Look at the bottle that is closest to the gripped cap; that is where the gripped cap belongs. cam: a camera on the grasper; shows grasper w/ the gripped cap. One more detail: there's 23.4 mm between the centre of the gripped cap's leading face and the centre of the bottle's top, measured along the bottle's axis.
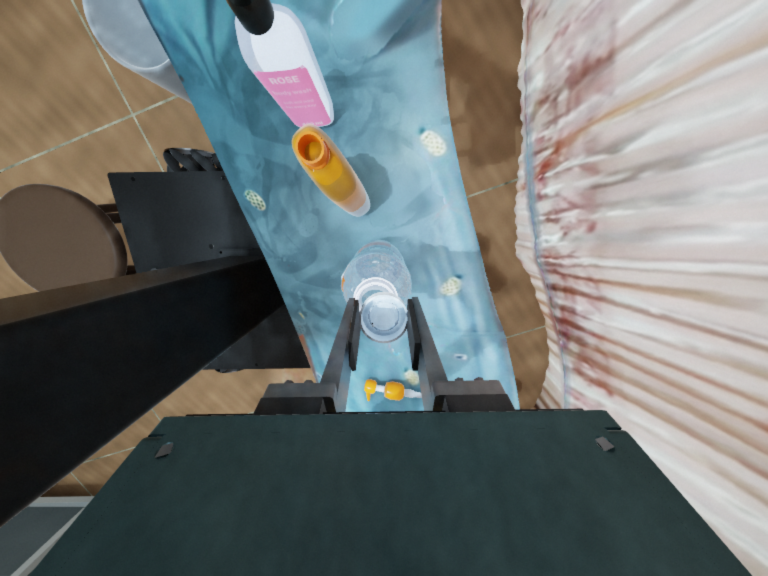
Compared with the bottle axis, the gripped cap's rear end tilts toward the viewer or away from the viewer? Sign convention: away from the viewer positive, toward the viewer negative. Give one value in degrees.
-5
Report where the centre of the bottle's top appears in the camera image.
(375, 304)
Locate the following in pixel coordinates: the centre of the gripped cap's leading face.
(383, 314)
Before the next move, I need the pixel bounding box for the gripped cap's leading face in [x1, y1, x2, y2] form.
[360, 291, 407, 336]
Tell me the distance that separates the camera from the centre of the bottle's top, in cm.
19.0 cm
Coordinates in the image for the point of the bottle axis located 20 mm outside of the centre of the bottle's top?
(374, 313)
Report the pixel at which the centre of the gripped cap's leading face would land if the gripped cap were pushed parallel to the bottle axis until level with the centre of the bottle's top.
(383, 304)
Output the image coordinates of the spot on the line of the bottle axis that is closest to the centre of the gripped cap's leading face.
(374, 315)
